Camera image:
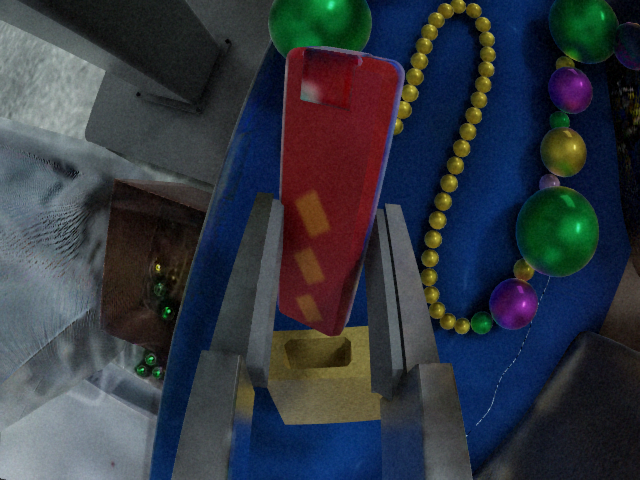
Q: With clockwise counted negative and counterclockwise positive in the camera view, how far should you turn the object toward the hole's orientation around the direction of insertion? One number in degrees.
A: +29°
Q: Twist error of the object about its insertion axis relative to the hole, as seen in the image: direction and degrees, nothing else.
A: clockwise 29°
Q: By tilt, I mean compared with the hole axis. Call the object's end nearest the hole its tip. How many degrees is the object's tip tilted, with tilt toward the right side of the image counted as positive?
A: -9°
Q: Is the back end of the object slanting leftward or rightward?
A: It slants rightward.
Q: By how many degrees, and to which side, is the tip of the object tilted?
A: 9° to the left
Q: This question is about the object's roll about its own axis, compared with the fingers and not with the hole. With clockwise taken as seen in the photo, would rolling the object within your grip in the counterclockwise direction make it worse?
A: No
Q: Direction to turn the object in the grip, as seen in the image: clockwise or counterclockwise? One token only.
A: counterclockwise
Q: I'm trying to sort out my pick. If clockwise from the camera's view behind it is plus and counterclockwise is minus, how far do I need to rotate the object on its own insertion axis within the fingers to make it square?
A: -27°
